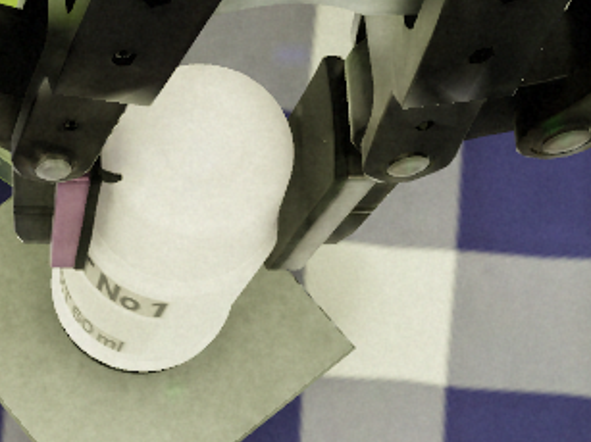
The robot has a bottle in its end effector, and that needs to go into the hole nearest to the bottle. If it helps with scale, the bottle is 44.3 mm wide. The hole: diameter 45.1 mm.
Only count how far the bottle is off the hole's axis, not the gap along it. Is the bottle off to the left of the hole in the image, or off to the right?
It's off to the left.
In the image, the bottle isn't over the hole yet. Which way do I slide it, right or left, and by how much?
Right, 0.8 mm
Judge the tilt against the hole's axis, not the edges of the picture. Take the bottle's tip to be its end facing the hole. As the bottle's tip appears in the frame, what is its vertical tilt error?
Tip tilted down
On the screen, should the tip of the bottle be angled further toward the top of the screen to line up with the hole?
Yes
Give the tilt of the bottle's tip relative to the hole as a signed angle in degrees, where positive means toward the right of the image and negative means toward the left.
-3°
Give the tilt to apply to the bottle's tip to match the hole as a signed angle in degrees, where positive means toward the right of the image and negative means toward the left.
+3°
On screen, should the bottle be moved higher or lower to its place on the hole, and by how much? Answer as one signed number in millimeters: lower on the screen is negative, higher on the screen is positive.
+1.9 mm
